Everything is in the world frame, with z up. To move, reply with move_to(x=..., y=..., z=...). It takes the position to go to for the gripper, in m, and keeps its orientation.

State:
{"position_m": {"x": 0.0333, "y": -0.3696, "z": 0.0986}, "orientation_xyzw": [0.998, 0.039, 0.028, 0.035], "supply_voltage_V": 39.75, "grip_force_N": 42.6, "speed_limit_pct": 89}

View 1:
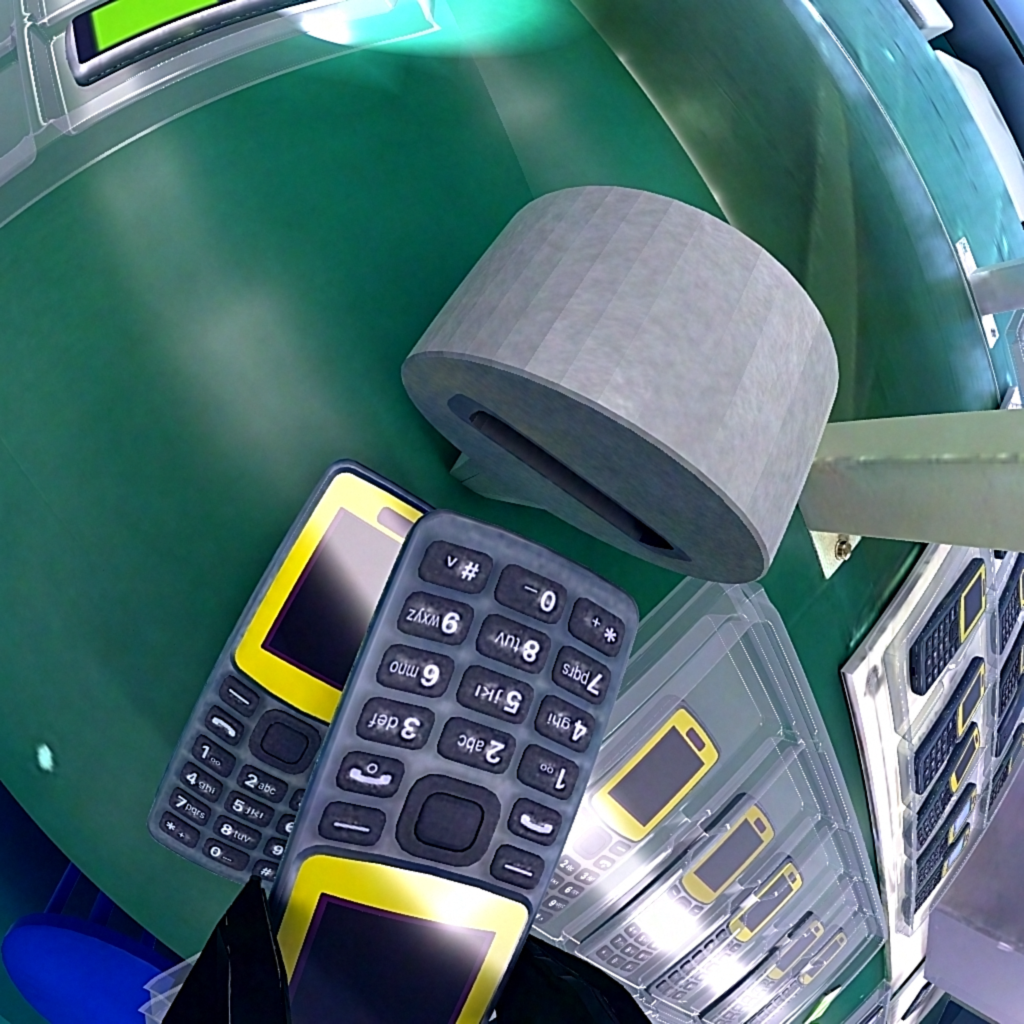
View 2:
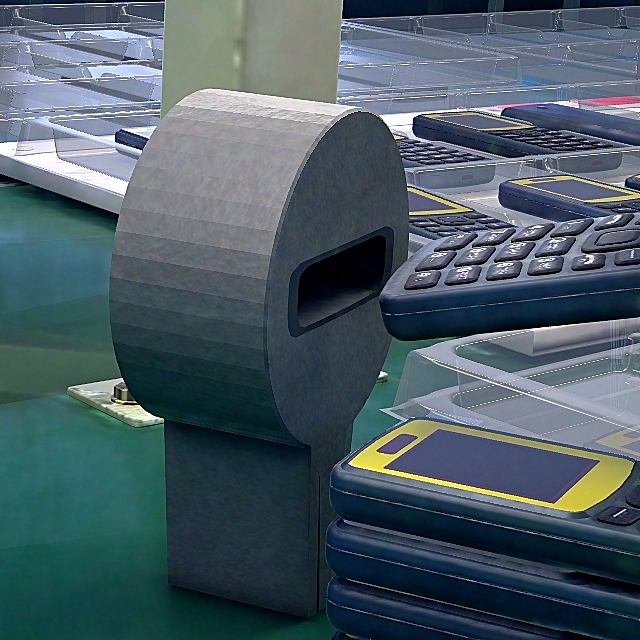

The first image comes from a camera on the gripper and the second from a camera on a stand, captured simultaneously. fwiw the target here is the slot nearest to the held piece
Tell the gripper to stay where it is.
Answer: move_to(x=0.0333, y=-0.3696, z=0.0986)
